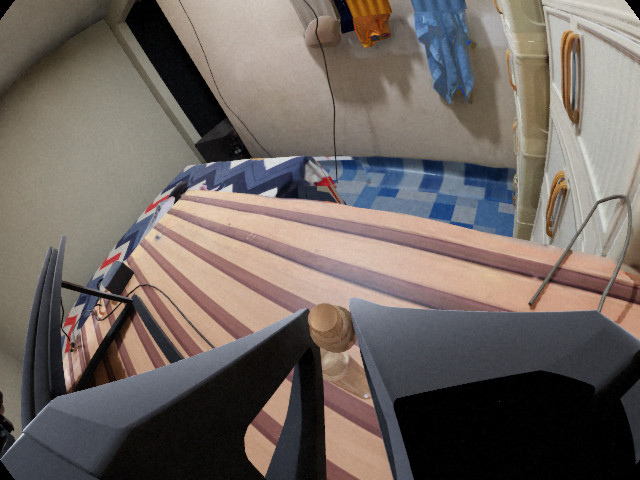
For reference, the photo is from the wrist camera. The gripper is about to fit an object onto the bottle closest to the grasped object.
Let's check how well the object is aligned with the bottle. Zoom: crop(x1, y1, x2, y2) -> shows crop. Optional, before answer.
crop(230, 260, 400, 430)
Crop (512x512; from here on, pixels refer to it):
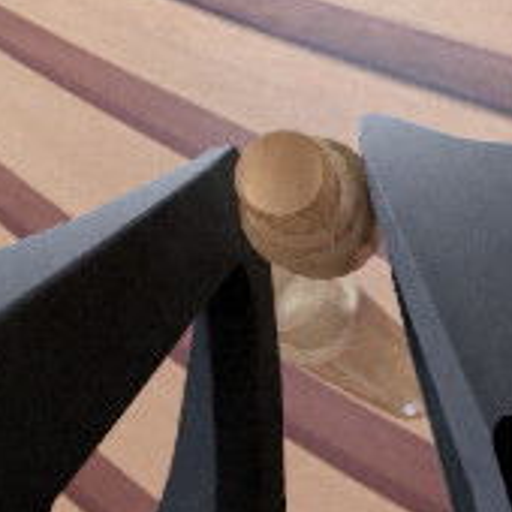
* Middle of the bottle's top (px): [282, 290]
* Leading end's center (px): [323, 220]
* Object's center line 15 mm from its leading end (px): [305, 200]
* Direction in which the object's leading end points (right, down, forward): [0.18, 0.45, 0.87]
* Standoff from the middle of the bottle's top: 5 mm
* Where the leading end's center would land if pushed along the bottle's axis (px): [338, 235]
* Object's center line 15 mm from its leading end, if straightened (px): [274, 165]
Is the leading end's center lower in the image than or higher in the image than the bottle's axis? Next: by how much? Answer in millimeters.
6 mm higher
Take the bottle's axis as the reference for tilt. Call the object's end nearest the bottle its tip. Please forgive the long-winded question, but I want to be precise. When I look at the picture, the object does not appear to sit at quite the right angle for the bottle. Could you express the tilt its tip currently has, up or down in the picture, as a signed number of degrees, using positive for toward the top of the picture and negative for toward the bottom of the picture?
+15°
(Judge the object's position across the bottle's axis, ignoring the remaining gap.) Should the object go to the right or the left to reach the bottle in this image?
The left
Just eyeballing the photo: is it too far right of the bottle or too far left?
It's too far right.
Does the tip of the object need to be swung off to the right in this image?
Yes.
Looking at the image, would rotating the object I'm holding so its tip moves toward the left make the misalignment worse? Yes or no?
Yes
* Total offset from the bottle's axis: 9 mm
